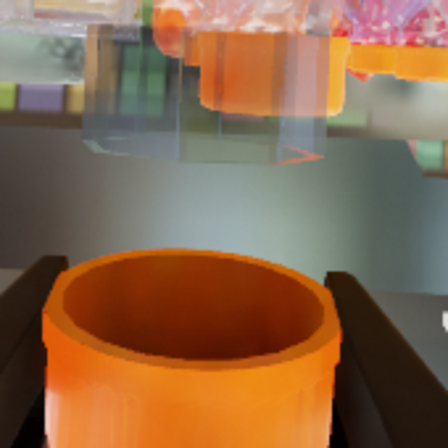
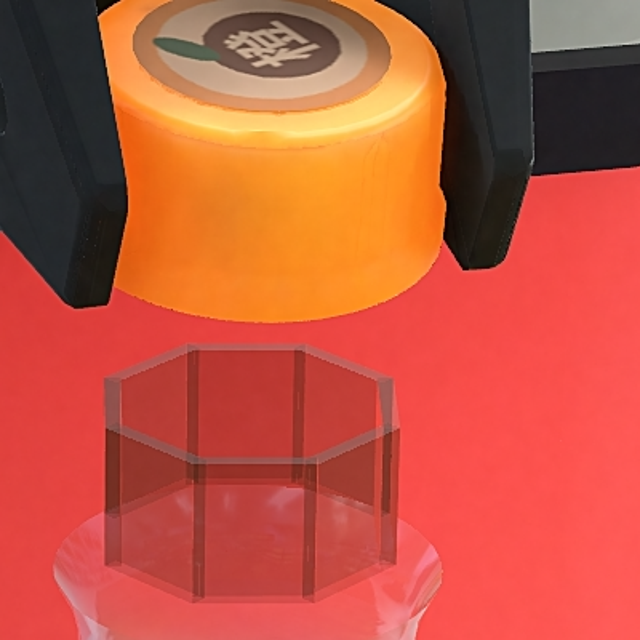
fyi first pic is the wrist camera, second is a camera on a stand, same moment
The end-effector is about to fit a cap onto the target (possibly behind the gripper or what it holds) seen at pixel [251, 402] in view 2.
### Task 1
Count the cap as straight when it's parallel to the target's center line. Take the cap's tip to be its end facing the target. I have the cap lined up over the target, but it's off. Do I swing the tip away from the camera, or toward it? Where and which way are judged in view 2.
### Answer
Toward the camera.

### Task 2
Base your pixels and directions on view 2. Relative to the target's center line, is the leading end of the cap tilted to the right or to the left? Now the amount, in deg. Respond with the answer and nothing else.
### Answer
2.1 deg left

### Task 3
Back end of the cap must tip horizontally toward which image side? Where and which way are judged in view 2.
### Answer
Left
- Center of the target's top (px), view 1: x=200, y=148
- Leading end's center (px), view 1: x=193, y=300
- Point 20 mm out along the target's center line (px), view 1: x=191, y=336
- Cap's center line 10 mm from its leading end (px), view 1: x=188, y=389
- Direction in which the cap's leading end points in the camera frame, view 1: [0.05, -0.99, -0.11]
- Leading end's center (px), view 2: x=252, y=223
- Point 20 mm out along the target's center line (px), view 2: x=254, y=181
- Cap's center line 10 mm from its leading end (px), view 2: x=258, y=117
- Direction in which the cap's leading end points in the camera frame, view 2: [-0.09, 0.84, 0.54]
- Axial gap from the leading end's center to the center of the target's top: 16.0 mm
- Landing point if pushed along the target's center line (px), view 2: x=249, y=399
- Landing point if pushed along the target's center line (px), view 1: x=200, y=149
